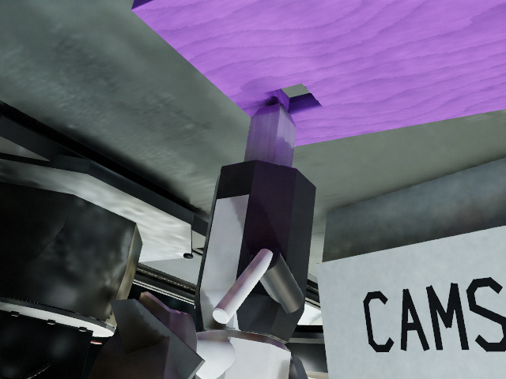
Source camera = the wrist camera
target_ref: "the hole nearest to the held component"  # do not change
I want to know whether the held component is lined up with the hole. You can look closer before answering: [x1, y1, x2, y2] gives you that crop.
[190, 60, 360, 230]
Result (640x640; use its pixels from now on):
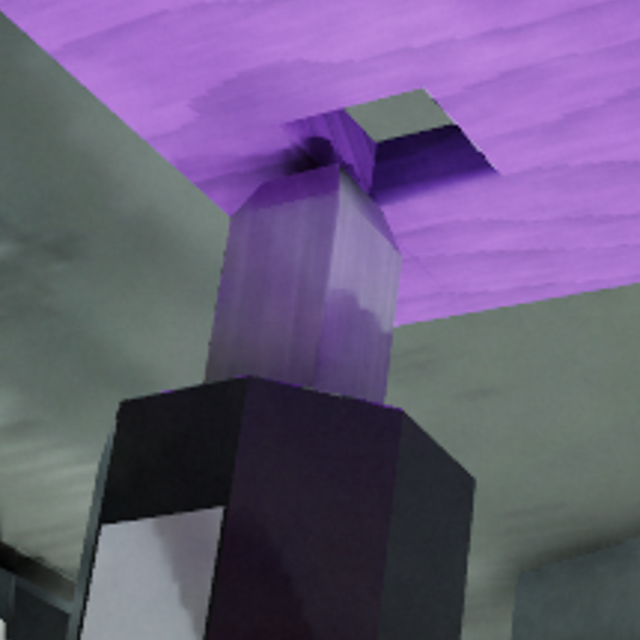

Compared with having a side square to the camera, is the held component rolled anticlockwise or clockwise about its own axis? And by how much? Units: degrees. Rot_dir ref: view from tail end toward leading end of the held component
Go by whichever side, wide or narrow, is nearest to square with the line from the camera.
anticlockwise, 36 deg

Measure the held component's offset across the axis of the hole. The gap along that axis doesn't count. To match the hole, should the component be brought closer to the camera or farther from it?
Closer

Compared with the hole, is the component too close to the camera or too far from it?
Too far

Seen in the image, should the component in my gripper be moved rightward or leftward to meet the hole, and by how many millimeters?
Rightward, 4.9 mm

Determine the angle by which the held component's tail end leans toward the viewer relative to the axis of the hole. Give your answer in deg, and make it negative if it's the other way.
2
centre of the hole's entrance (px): (393, 151)
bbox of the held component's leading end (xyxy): [251, 155, 393, 233]
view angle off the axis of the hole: 57 deg
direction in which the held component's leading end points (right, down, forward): [0.14, -0.89, 0.43]
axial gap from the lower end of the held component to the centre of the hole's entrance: 2.5 mm
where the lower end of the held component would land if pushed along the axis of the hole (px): (327, 168)
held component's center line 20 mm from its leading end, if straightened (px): (286, 424)
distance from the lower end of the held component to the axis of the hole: 6.1 mm
